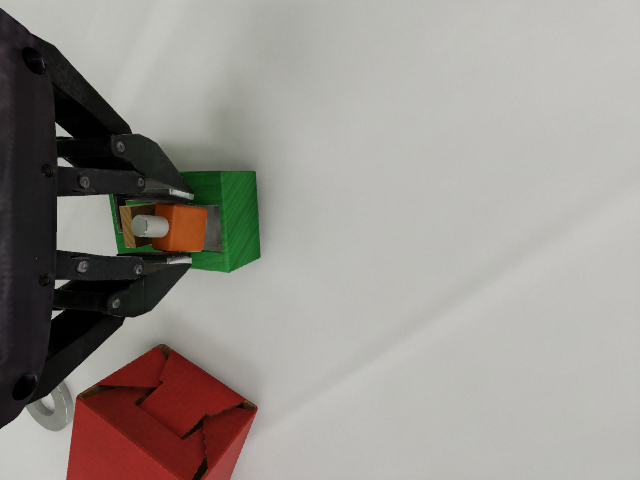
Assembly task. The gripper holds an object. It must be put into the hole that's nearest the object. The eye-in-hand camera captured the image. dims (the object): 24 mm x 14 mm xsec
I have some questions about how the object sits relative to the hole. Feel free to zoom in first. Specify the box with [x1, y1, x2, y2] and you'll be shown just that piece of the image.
[110, 140, 260, 290]
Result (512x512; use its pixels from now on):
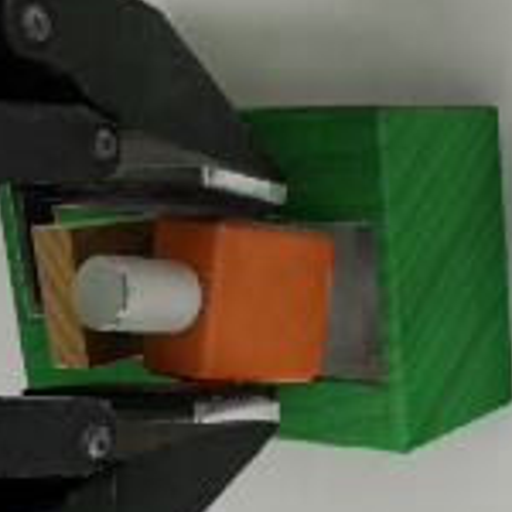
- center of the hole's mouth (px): (334, 301)
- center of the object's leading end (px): (299, 302)
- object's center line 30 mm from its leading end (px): (138, 294)
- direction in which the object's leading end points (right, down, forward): [0.36, 0.00, 0.93]
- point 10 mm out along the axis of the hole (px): (291, 312)
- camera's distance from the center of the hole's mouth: 18.3 cm
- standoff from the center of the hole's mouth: 3.8 mm
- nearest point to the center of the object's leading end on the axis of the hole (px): (318, 305)
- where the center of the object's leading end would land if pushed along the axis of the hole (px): (316, 298)

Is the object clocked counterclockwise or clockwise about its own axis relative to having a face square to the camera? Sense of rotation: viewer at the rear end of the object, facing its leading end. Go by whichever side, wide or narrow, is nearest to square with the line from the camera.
clockwise

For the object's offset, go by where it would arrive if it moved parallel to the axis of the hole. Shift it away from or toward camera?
Toward

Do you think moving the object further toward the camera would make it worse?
No

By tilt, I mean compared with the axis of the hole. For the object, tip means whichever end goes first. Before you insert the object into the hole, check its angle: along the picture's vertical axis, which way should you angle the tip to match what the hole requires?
Up

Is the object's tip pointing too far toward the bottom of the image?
Yes

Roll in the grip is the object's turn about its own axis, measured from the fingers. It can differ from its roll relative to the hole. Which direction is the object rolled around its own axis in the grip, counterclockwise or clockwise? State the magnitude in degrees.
clockwise, 6°

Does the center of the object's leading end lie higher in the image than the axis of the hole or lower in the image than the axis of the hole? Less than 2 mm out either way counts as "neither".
neither

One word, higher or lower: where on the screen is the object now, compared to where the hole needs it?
higher
